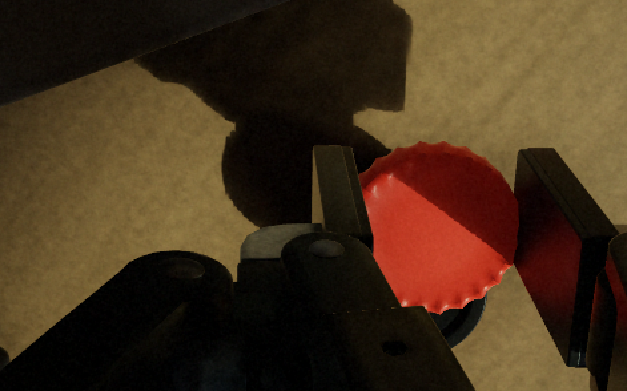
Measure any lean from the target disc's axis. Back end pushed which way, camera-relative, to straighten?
Away from the camera.
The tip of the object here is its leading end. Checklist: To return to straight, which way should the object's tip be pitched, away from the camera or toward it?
The tip should be pitched 1.9° toward the camera.
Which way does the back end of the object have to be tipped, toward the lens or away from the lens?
Away from the lens
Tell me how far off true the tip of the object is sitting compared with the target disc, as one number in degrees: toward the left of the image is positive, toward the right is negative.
7.8°
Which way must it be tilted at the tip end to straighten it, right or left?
right
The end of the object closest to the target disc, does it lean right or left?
It leans left.
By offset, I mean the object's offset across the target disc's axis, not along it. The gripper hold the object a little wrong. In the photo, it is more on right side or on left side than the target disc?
Right side
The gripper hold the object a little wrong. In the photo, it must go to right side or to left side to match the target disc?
Left side
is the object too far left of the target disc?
no
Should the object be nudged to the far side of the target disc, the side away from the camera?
Yes
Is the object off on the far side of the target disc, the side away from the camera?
No
